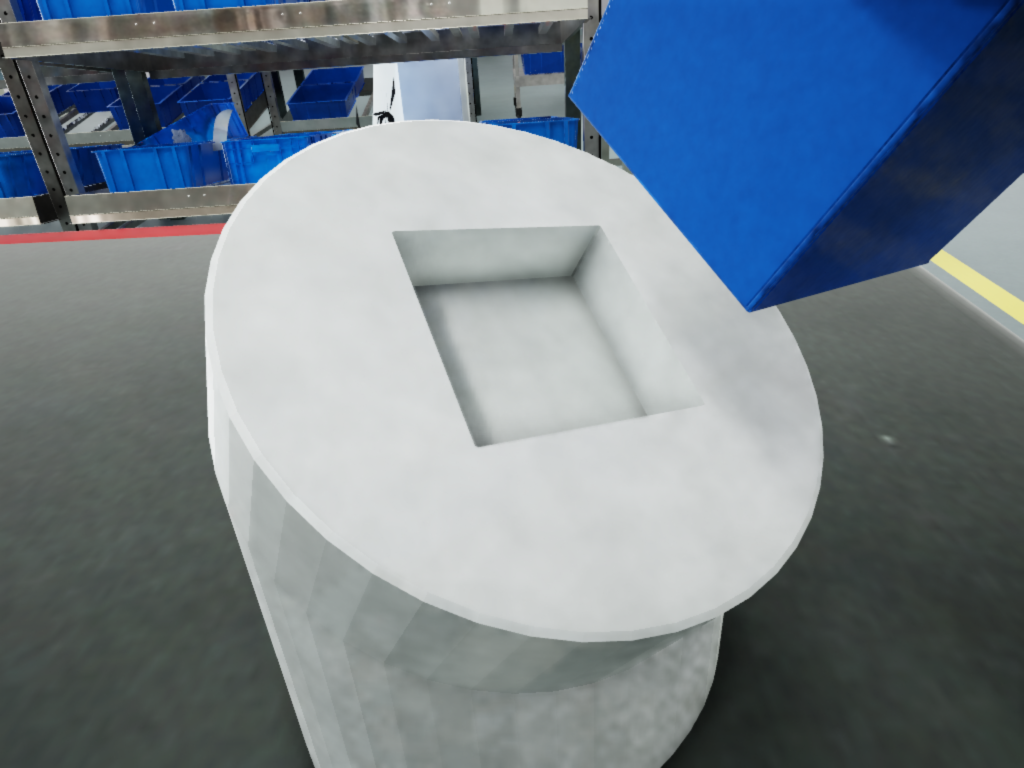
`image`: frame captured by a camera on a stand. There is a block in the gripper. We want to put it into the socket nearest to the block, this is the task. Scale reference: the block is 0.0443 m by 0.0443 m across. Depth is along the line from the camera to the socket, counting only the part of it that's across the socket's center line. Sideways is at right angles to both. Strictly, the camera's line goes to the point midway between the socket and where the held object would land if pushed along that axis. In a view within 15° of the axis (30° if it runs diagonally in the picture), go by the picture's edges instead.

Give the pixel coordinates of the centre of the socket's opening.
x=548, y=318
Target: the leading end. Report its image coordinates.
x=751, y=182
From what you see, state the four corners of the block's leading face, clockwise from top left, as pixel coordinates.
x=566, y=95, x=754, y=92, x=927, y=264, x=747, y=314
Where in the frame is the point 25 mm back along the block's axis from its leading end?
x=864, y=24
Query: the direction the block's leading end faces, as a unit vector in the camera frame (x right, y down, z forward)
[-0.32, 0.58, 0.75]
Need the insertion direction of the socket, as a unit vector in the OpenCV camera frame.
[-0.31, 0.57, 0.76]
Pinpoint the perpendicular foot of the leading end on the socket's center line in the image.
x=630, y=168
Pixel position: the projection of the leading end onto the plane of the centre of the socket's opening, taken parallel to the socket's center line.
x=652, y=319
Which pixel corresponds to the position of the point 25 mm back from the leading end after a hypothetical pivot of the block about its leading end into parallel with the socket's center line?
x=864, y=25
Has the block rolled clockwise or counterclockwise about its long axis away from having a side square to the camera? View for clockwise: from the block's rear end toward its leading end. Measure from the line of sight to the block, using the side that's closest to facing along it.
clockwise
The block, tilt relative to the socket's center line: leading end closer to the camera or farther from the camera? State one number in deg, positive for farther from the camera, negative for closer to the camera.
-1
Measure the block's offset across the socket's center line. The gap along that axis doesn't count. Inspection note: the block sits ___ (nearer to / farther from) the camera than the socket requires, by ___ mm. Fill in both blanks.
Farther from, 14.9 mm
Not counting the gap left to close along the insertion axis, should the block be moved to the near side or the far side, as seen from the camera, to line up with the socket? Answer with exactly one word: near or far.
near
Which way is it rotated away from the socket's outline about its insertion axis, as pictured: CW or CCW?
CCW
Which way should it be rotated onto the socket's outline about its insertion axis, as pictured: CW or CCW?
CW
